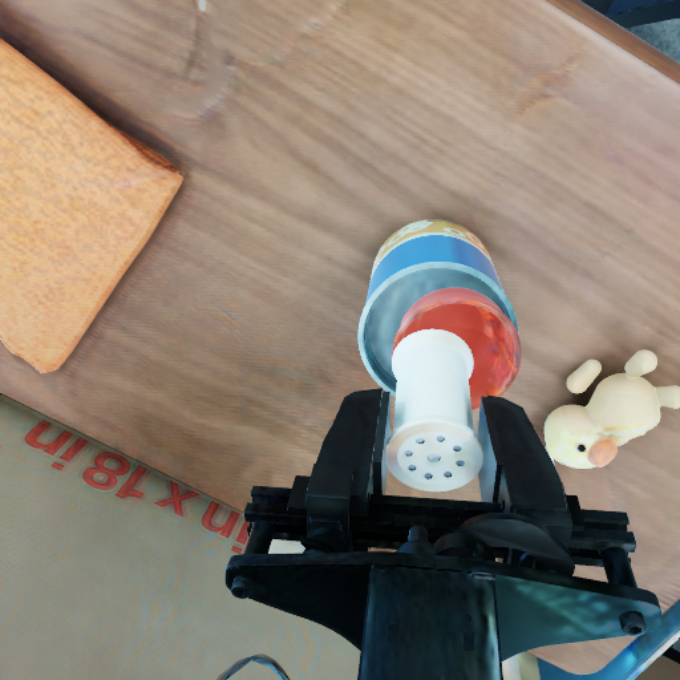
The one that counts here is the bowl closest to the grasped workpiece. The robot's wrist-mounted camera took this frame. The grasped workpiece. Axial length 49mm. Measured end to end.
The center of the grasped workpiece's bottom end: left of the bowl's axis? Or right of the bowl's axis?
Left
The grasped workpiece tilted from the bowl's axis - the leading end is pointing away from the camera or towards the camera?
Towards
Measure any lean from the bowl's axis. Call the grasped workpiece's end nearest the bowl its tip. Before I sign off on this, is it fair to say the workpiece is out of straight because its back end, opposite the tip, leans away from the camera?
Yes
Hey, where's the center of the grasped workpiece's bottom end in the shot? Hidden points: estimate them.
(432, 362)
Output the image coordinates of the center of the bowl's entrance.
(455, 358)
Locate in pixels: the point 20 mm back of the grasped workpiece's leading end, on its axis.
(432, 397)
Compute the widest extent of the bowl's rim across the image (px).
118
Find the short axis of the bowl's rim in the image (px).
104
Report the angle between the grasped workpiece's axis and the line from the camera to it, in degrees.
35.6
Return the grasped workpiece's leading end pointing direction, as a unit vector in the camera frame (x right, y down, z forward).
[0.11, -0.55, 0.83]
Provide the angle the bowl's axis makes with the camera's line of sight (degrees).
25.9
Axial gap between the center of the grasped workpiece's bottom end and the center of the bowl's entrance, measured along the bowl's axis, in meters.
0.0030 m
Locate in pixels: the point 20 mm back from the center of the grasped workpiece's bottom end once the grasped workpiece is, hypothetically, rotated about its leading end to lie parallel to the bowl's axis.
(433, 388)
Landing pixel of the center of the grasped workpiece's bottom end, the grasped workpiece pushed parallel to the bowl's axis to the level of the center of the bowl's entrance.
(431, 359)
